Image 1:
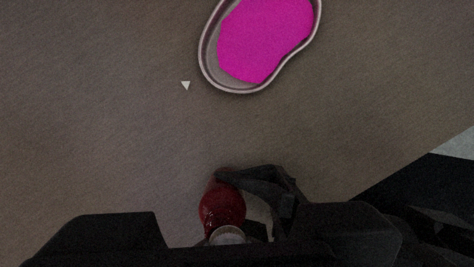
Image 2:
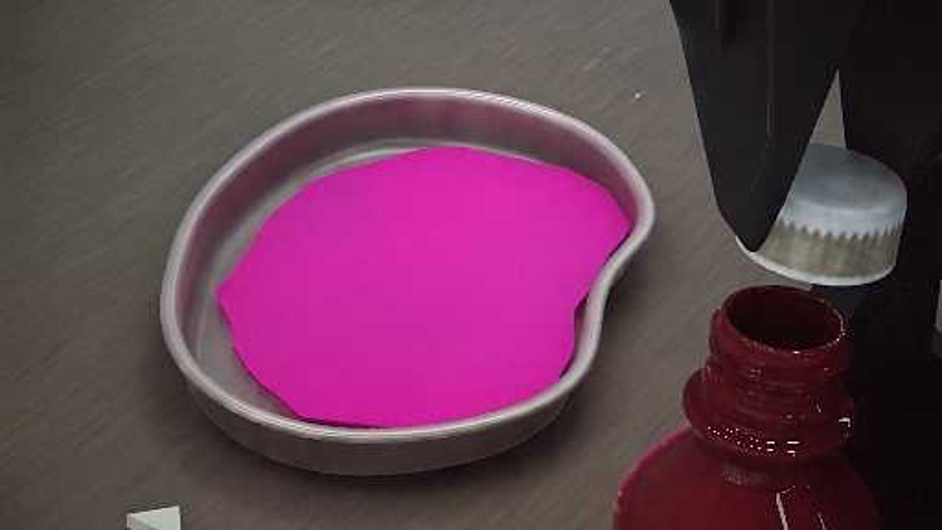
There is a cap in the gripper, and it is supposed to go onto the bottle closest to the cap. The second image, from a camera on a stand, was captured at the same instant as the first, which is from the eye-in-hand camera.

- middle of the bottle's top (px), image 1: [219, 238]
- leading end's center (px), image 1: [227, 243]
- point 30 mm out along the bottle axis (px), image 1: [216, 265]
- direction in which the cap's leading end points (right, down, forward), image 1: [-0.09, -0.05, 0.99]
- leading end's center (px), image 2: [814, 247]
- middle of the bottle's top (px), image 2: [784, 318]
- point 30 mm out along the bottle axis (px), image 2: [807, 178]
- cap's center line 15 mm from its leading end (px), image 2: [829, 176]
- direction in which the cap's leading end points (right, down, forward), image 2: [-0.12, 0.88, 0.47]
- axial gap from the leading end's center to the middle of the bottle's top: 12.0 mm
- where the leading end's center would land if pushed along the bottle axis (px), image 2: [805, 301]
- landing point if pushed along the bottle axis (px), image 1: [228, 234]
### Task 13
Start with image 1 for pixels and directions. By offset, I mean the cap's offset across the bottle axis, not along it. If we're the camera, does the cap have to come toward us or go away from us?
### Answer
away from us
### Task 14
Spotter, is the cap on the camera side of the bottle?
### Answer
Yes
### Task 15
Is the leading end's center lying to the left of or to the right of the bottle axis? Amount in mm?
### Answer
right, 7.0 mm
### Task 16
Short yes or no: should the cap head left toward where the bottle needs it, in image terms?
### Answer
Yes
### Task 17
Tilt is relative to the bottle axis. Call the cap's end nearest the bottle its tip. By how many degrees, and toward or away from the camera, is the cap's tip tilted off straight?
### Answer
2 degrees, away from the camera.
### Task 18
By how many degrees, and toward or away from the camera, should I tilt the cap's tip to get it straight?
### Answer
2 degrees, toward the camera.
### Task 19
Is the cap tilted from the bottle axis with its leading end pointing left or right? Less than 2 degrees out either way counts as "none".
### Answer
left
